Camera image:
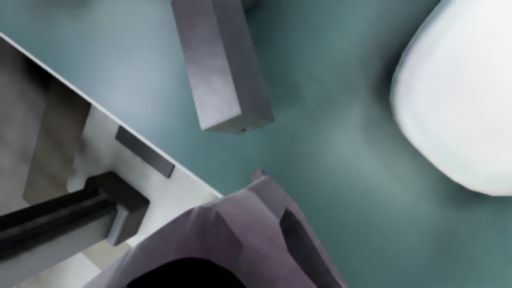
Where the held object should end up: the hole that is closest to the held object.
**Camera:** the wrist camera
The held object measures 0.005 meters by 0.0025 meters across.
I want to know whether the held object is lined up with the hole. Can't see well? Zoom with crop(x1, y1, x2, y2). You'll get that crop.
crop(200, 90, 300, 190)
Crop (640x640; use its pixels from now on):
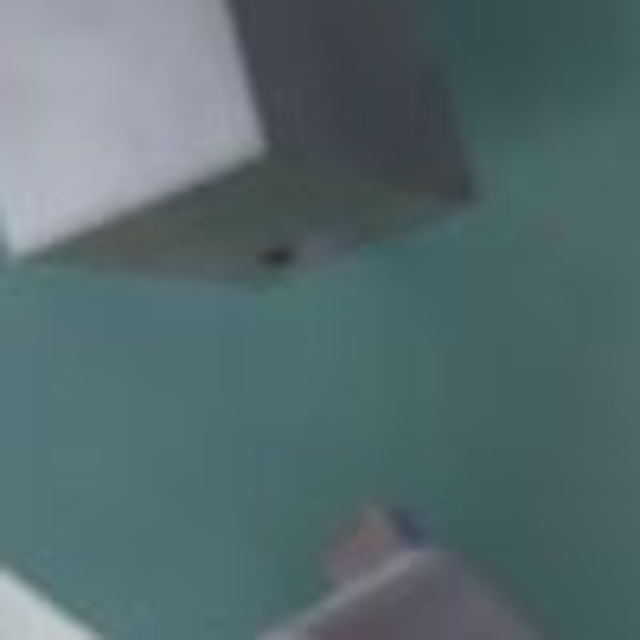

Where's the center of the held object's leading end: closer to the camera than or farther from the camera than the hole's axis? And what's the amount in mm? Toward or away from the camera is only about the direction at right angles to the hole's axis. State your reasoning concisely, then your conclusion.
Leading end at [354, 524], hole at [314, 244]
Gap along the axis ≈ 13.8 mm
Pushed straight in, it lands at [285, 265]
Its miss has a component of 12.9 px farther from the camera
Scale that way ≈ 4.51 px/mm
Offset = 12.9 / 4.51 = 2.9 mm
So: Farther, 2.9 mm

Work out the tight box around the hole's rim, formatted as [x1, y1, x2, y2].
[260, 224, 368, 263]

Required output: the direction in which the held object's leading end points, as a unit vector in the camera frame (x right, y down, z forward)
[-0.53, -0.80, 0.27]

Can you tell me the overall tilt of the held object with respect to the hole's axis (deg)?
19 degrees
